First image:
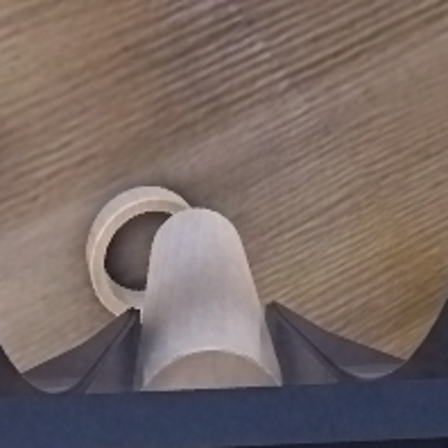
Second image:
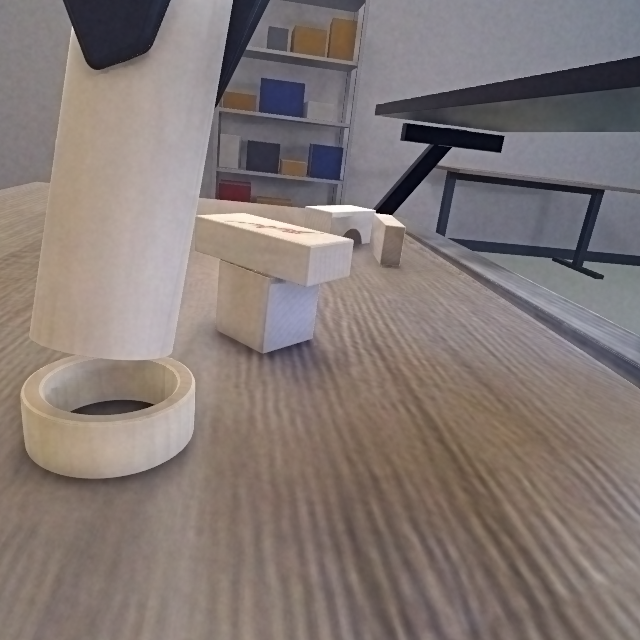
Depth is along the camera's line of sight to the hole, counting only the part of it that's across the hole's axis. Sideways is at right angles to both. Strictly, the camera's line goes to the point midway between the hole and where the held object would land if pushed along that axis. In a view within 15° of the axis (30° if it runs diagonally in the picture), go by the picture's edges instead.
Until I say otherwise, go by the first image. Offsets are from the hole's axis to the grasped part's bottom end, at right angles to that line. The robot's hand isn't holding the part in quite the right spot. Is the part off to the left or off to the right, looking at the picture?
It's off to the right.
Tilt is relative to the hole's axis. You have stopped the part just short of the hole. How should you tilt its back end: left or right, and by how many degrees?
Right, 11°
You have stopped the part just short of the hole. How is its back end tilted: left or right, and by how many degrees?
Left, 11°
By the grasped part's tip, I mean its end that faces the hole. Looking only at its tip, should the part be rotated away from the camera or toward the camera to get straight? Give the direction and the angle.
Toward the camera, 9°
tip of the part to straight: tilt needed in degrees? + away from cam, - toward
-9°
